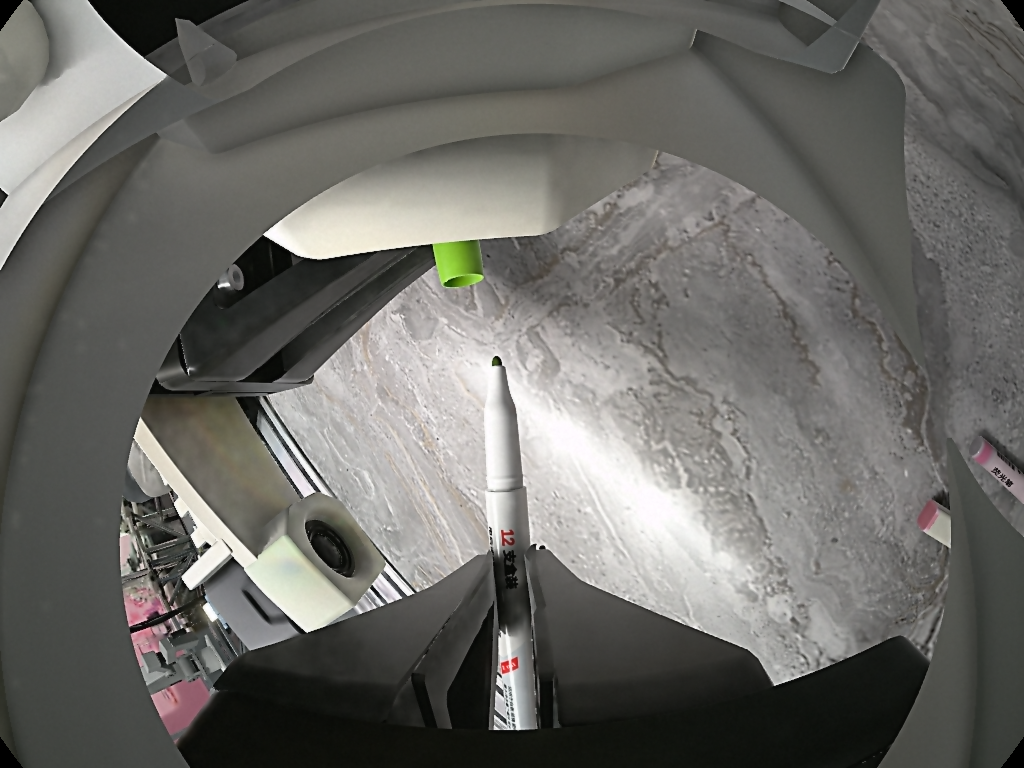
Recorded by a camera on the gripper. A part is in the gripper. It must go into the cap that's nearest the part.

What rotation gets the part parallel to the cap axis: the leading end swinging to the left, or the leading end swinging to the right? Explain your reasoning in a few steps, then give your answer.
Leading end at (496, 355)
50 mm back along its center line: (510, 557)
If it were straight, that would be at (535, 549)
The difference has a component of 25.9 px to the left
At about 3.98 px/mm, that's 25.9 / 3.98 = 6.5 mm
Its back end leans asin(6.5 / 50) = 7° that way, so its leading end points to the right
So: left
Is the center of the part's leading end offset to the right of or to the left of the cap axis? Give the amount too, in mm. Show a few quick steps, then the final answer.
Leading end at (496, 355), cap at (462, 281)
Gap along the axis ≈ 20.2 mm
Pushed straight in, it lands at (480, 277)
Its miss has a component of 18.3 px to the right
Scale that way ≈ 3.98 px/mm
Offset = 18.3 / 3.98 = 4.6 mm
So: 4.6 mm right
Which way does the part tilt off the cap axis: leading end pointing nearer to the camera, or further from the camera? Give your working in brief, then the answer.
If it were straight, the part would be seen about 85° from end-on
It's seen about 81° from end-on
Its back end leans 85 - 81 = 4° nearer to the camera, so its leading end points further from the camera
So: further
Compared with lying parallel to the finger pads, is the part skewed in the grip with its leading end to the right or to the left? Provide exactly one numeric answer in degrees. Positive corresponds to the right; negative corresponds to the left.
-1
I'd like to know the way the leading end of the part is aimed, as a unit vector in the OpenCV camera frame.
[-0.07, -0.99, 0.10]
